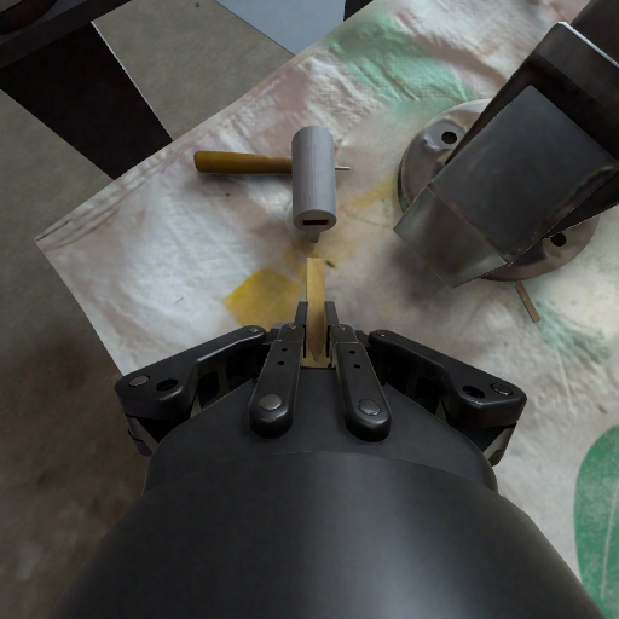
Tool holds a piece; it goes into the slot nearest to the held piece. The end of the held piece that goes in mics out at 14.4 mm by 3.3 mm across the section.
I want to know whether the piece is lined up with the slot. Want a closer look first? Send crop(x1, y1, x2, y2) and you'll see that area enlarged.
crop(250, 190, 400, 340)
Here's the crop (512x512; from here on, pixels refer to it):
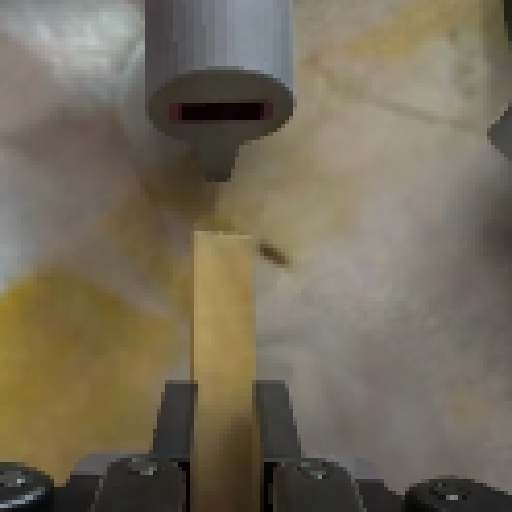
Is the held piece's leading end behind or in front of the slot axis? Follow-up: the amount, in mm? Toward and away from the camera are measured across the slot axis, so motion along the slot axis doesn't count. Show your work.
Leading end at (221, 234), slot at (220, 112)
Gap along the axis ≈ 23.0 mm
Pushed straight in, it lands at (219, 133)
Its miss has a component of 21.6 px away from the viewer
Scale that way ≈ 2.3 px/mm
Offset = 21.6 / 2.3 = 9.4 mm
Answer: behind, 9.4 mm
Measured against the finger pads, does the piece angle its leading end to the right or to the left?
left
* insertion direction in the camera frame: [-0.02, -0.99, 0.13]
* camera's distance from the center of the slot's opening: 17.3 cm
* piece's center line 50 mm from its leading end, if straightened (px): (227, 466)
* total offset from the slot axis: 9.4 mm
